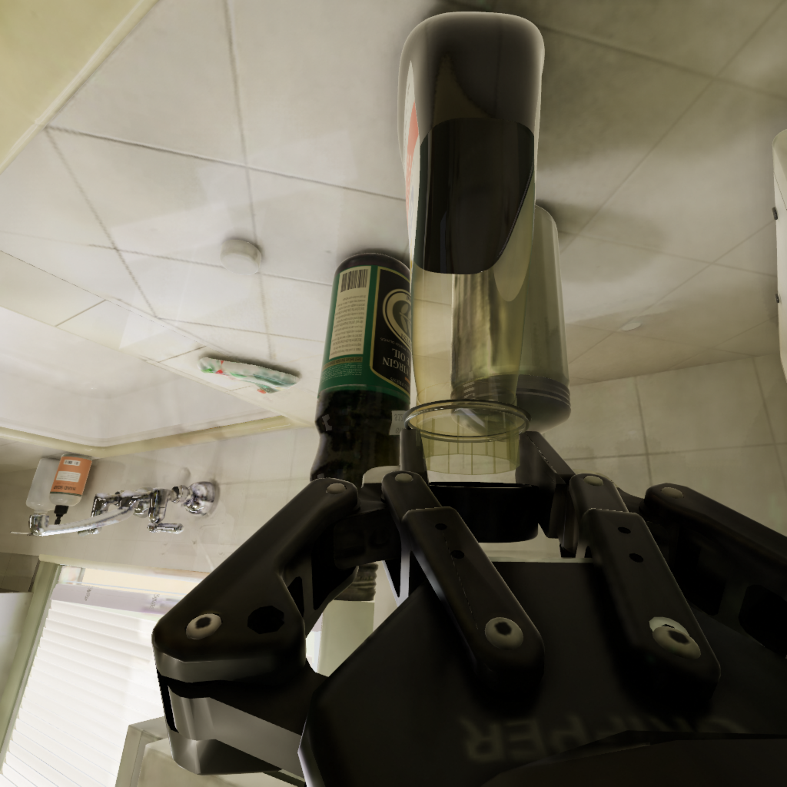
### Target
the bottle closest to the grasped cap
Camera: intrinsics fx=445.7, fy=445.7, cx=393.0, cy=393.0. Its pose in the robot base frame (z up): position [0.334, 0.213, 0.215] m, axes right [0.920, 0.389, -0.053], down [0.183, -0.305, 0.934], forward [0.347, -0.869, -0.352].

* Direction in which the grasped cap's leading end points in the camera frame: [0.02, -0.99, 0.15]
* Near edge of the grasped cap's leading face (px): x=476, y=487
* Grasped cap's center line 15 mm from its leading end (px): x=476, y=529

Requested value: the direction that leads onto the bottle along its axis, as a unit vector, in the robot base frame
[0.00, 0.00, -1.00]

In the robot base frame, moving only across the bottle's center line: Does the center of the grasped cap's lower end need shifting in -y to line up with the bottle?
No

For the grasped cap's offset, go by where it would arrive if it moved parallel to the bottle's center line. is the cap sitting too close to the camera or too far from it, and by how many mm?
too far from the camera, 5 mm

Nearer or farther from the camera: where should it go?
nearer
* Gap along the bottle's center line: 5 mm
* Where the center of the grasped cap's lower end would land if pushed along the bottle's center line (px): x=475, y=468

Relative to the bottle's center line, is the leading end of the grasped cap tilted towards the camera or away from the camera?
Towards

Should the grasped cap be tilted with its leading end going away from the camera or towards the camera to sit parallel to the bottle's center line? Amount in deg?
Away, 12.3 degrees
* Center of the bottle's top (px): x=465, y=465
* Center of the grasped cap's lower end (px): x=475, y=483

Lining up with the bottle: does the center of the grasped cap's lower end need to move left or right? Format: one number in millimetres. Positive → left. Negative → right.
3

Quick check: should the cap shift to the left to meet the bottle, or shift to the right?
It should shift to the left.
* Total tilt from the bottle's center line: 12.3 degrees
